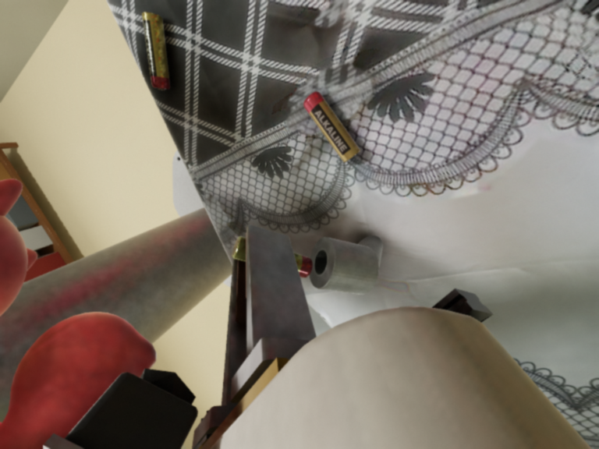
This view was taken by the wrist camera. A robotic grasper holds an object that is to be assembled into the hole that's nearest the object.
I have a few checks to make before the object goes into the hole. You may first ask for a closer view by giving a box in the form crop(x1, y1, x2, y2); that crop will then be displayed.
crop(270, 230, 370, 330)
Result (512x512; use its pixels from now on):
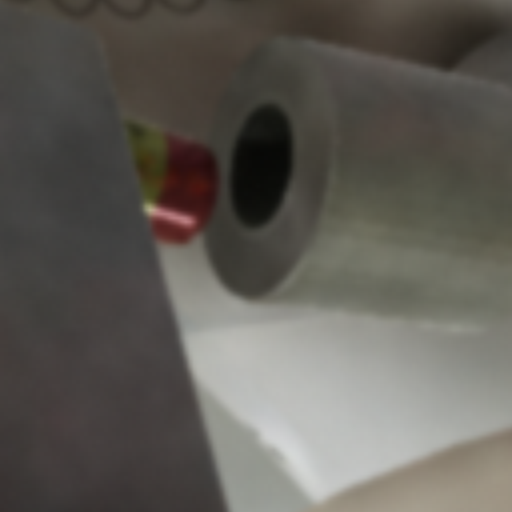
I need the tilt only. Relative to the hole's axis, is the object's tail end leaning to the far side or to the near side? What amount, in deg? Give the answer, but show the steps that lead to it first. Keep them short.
If it were straight, the object would be seen about 64° from end-on
It's seen about 64° from end-on
Its tail end leans 64 - 64 = 0°
=> 0°
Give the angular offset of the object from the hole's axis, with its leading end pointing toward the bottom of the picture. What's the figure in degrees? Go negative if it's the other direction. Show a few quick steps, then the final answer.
Leading end at [205, 198]
10 mm back along its center line: [135, 178]
If it were straight, that would be at [134, 186]
The difference has a component of 8.4 px toward the top of the picture
At about 8.1 px/mm, that's 8.4 / 8.1 = 1.0 mm
Its tail end leans asin(1.0 / 10) = 6° that way, so its leading end points toward the bottom of the picture
=> 6
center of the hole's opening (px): [260, 165]
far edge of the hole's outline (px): [231, 161]
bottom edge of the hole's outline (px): [250, 228]
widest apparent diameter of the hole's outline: 127 px
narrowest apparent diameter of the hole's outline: 61 px
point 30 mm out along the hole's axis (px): [45, 125]
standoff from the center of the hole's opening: 6.8 mm
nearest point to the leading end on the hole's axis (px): [214, 156]
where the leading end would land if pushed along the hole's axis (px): [251, 206]
